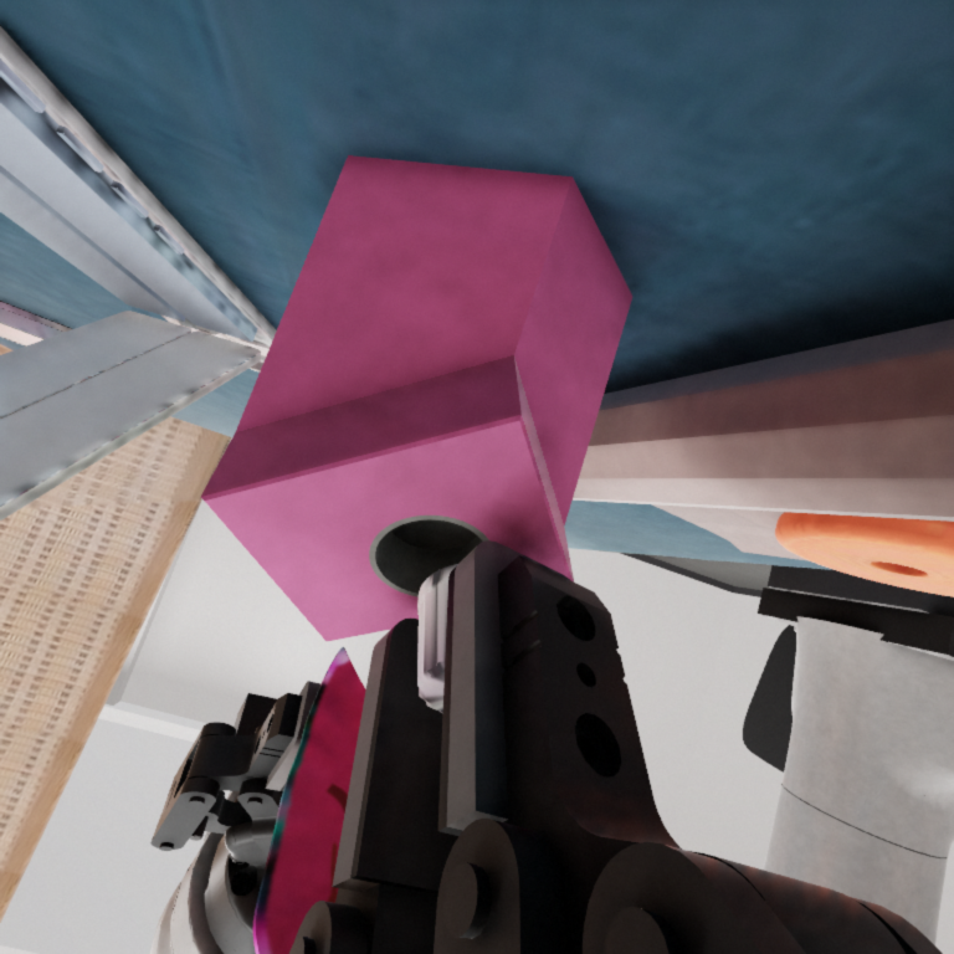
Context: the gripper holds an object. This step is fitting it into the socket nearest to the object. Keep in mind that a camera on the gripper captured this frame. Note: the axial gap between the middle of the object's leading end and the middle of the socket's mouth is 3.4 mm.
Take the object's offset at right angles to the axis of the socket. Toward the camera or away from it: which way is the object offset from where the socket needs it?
Away

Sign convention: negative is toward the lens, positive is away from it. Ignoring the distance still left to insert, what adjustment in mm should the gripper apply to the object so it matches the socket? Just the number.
-5.9

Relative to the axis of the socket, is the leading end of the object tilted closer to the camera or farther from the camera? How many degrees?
5° farther

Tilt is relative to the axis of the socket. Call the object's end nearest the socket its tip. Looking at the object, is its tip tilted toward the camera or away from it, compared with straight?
away

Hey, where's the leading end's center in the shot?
(467, 598)

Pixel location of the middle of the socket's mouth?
(432, 559)

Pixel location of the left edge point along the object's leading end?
(418, 597)

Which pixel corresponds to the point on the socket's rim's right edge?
(489, 561)

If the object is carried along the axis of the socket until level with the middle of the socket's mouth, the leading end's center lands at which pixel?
(467, 582)
